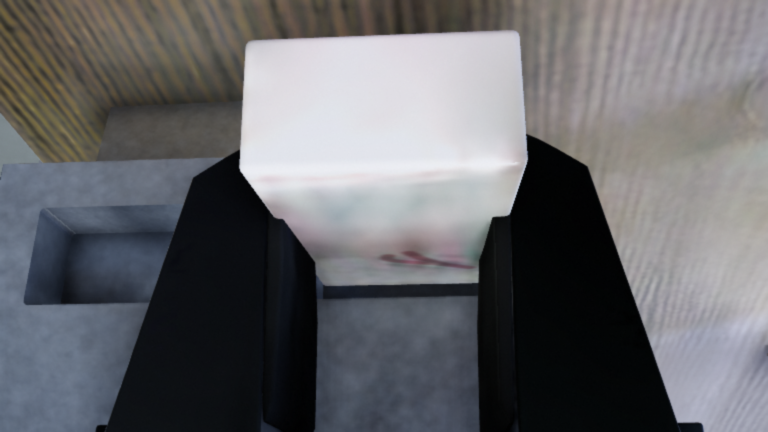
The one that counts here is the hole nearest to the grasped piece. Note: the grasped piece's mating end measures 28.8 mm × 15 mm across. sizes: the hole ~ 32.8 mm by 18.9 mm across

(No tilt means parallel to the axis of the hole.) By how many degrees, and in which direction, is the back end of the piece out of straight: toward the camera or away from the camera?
6.1°, toward the camera
